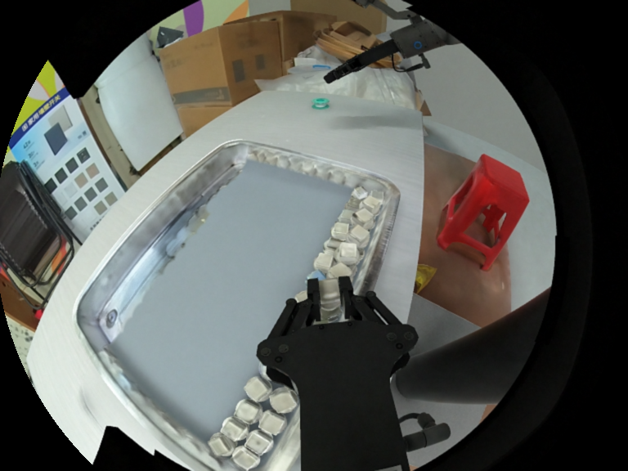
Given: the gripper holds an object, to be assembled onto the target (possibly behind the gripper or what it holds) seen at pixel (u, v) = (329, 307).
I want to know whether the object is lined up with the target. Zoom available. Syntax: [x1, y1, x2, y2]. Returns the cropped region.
[280, 240, 380, 340]
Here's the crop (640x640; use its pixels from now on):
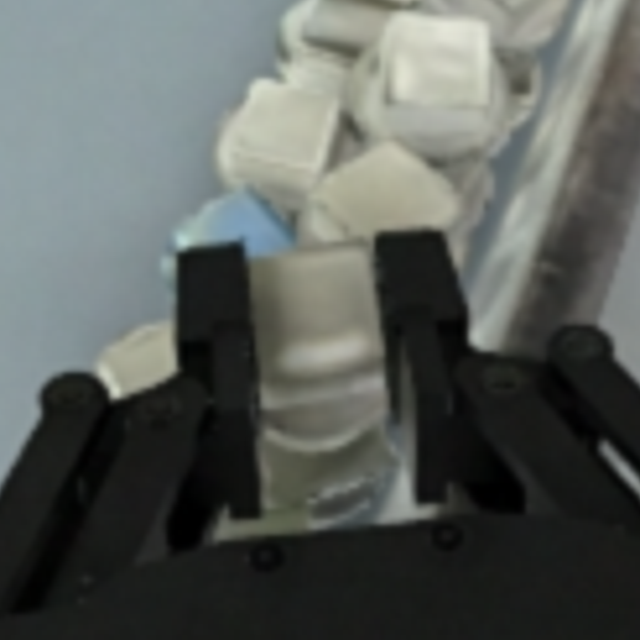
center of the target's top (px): (317, 429)
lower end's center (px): (310, 389)
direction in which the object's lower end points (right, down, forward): [0.04, 0.62, 0.78]
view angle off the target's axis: 19°
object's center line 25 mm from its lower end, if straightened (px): (317, 322)
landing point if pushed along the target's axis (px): (304, 442)
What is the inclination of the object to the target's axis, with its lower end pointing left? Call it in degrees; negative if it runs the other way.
-1
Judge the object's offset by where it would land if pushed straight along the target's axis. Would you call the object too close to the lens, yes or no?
Yes
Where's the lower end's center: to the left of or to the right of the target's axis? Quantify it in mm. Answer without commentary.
left, 1.8 mm
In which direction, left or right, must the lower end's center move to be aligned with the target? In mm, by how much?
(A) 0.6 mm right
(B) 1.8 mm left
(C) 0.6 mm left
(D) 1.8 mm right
D
